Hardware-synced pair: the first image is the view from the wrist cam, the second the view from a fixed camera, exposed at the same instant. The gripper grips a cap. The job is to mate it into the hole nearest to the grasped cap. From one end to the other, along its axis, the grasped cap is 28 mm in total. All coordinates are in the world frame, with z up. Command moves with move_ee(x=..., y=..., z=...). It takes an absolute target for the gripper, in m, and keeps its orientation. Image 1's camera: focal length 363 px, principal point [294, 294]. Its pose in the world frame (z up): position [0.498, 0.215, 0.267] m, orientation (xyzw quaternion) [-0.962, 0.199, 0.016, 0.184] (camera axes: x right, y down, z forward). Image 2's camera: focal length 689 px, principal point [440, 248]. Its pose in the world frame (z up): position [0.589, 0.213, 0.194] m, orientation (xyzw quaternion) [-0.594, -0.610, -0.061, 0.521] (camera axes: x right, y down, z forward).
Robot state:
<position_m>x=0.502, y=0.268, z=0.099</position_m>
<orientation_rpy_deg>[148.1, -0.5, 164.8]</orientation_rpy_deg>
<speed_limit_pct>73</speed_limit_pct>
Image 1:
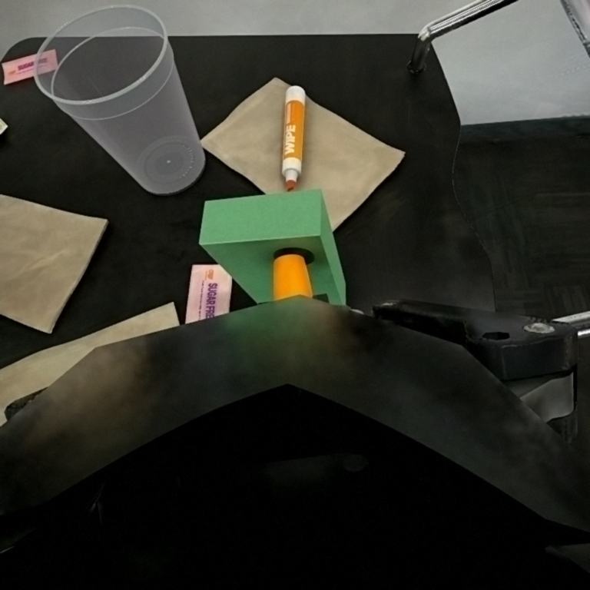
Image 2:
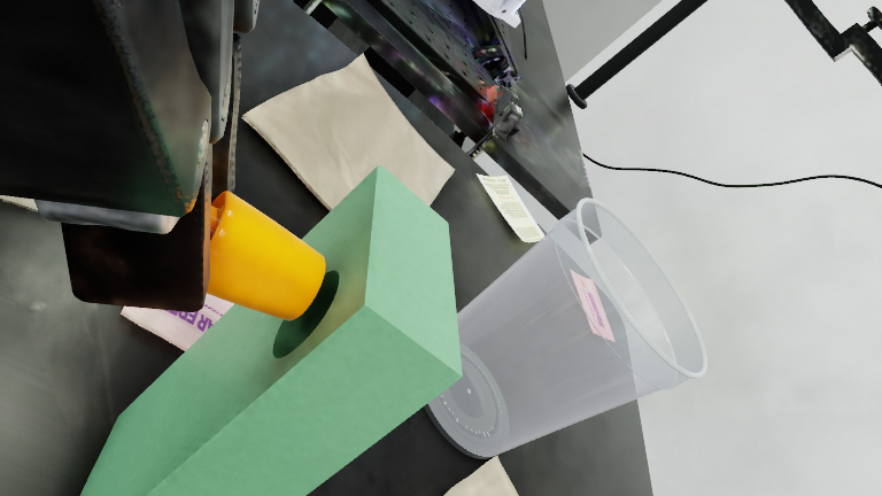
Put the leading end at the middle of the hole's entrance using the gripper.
move_ee(x=0.505, y=0.270, z=0.095)
